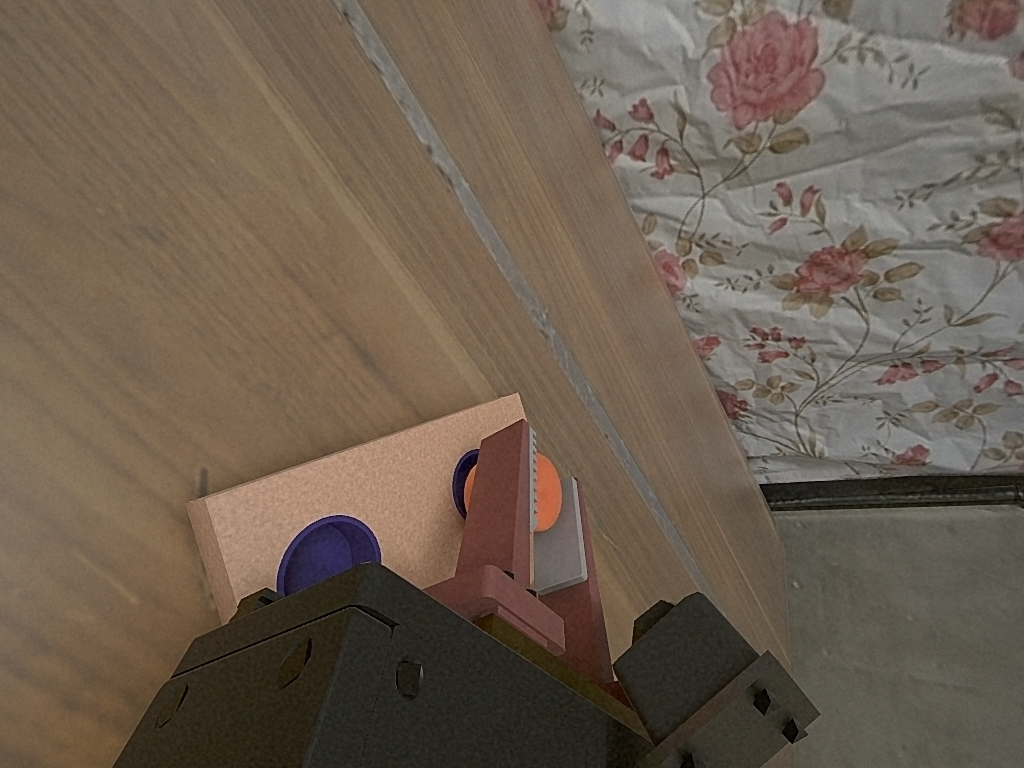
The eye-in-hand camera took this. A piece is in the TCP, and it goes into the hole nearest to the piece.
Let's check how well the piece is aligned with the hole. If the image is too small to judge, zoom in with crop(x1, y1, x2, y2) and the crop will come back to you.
crop(380, 400, 580, 600)
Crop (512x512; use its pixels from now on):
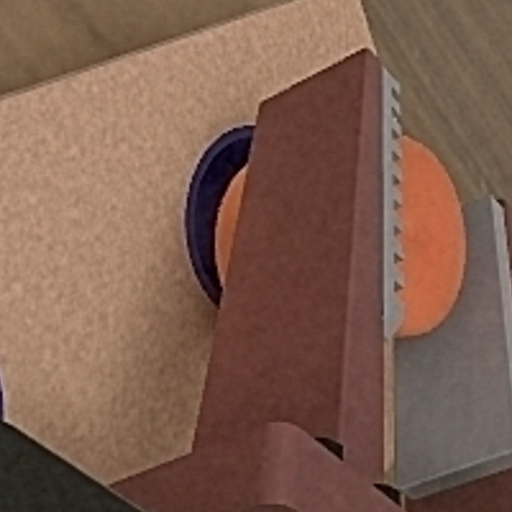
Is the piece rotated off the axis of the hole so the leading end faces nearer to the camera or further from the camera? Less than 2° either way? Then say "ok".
ok
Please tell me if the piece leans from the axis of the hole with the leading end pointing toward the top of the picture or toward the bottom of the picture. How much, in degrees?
1° down
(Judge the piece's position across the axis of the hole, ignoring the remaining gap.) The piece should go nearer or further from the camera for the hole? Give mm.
Further, 6.7 mm.
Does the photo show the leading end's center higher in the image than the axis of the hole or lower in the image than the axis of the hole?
Lower
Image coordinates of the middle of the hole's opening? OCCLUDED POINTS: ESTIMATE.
(259, 223)
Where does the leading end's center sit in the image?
(281, 247)
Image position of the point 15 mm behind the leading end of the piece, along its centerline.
(358, 238)
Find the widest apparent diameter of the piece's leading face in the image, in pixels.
188
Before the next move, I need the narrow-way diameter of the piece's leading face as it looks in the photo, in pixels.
125
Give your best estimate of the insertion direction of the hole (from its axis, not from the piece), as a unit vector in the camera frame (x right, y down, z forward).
[-0.75, 0.23, 0.62]
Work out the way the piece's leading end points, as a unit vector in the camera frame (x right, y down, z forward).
[-0.76, 0.25, 0.60]
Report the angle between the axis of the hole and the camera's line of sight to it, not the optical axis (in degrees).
45
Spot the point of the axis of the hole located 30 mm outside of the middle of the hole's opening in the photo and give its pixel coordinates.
(406, 206)
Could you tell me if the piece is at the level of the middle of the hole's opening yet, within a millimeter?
No
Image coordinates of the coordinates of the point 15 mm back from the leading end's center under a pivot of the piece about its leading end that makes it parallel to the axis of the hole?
(357, 240)
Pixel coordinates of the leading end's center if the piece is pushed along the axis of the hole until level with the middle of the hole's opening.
(230, 251)
